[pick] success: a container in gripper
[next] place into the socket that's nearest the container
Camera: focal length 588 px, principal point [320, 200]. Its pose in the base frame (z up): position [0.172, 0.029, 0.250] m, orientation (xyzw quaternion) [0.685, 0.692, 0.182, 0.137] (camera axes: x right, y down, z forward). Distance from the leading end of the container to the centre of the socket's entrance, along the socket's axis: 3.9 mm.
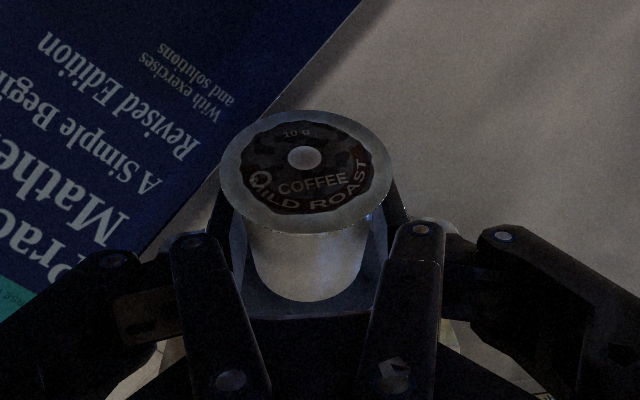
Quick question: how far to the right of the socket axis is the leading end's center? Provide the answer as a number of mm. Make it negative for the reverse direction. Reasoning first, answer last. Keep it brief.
Leading end at [308, 257], socket at [324, 262]
Gap along the axis ≈ 3.9 mm
Pushed straight in, it lands at [307, 263]
Its miss has a component of 16.5 px to the left
Scale that way ≈ 2.81 px/mm
Offset = 16.5 / 2.81 = 5.9 mm
=> -5.9
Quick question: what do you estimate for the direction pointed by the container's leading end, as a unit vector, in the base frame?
[0.92, 0.04, -0.38]
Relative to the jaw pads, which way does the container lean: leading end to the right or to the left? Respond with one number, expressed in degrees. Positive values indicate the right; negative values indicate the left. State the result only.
-2
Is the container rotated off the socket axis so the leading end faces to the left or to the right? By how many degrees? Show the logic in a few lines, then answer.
Leading end at [308, 257]
30 mm back along its center line: [306, 200]
If it were straight, that would be at [312, 203]
The difference has a component of 6.2 px to the left
At about 3.22 px/mm, that's 6.2 / 3.22 = 1.9 mm
Its tail end leans asin(1.9 / 30) = 4° that way, so its leading end points to the right
=> Right, 4°
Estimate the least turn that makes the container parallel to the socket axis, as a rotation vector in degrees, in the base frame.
[-1, 2, -3]
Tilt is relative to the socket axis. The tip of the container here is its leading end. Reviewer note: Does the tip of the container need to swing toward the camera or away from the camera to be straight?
The tip needs to swing 2° away from the camera.
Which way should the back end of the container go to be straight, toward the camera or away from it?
Toward the camera, by 2°.
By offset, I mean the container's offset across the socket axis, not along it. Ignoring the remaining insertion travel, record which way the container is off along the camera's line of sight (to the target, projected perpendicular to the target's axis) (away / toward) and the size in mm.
Toward, 1.1 mm
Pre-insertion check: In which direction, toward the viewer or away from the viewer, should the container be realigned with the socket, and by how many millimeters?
Away from the viewer, 1.1 mm
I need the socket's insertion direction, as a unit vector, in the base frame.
[0.91, -0.02, -0.42]
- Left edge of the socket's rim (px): [258, 255]
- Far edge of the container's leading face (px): [313, 216]
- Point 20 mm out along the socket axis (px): [328, 228]
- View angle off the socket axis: 34°
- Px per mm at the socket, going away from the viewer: 2.4
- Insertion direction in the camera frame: [-0.06, 0.63, 0.77]
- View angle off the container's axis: 36°
